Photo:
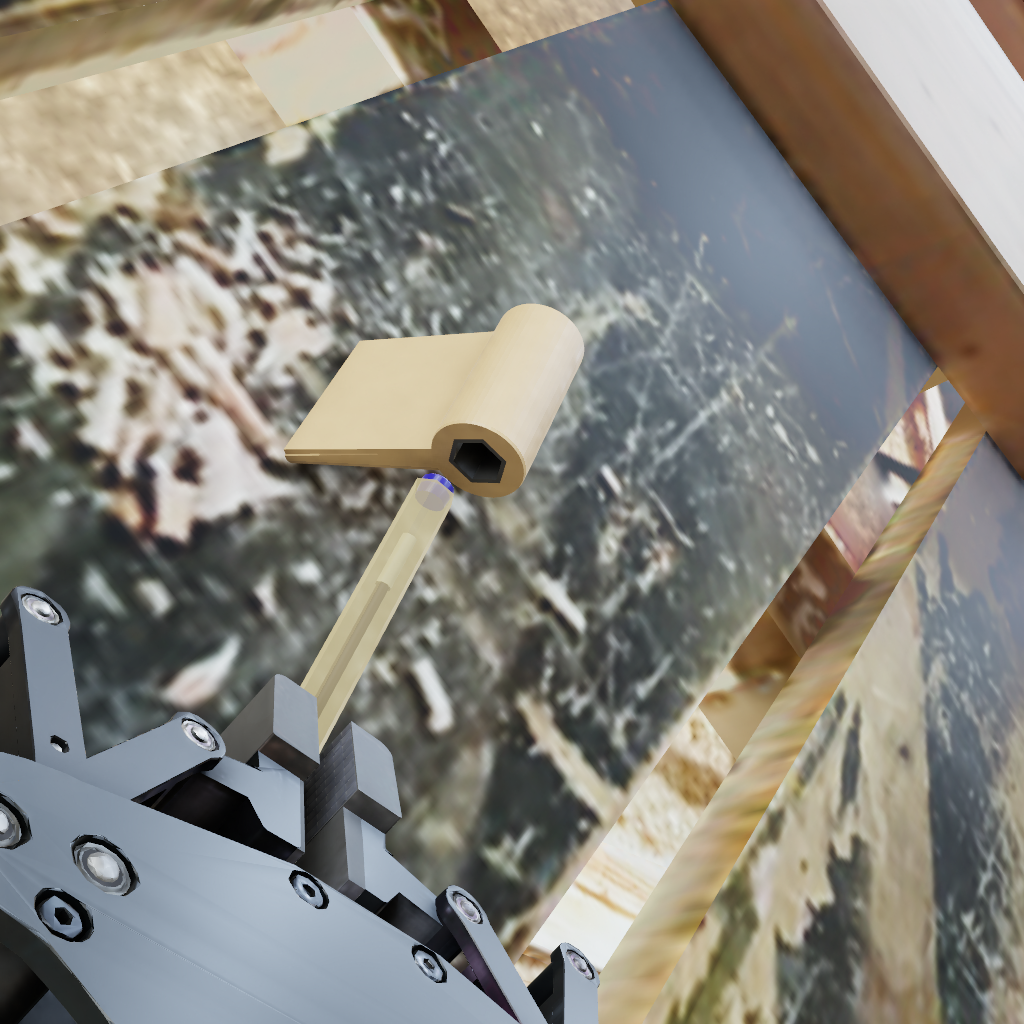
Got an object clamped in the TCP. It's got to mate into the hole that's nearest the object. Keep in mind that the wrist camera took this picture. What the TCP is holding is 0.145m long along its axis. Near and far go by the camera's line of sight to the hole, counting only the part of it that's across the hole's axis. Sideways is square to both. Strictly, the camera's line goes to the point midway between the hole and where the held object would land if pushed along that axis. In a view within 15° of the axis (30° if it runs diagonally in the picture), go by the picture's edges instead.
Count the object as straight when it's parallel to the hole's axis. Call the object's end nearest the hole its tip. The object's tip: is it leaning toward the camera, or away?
toward

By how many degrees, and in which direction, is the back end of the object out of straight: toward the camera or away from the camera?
8.1°, away from the camera

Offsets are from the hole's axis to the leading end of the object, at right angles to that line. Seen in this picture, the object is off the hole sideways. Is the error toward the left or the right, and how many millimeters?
Toward the left, 4 mm

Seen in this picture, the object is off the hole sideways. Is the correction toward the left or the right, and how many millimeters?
Toward the right, 4 mm

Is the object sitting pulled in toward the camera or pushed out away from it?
Pushed out away from the camera, 2 mm.

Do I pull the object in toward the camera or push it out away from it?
Pull it in toward the camera, 2 mm.

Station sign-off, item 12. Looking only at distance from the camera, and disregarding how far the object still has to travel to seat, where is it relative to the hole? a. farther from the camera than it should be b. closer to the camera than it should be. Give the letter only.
a
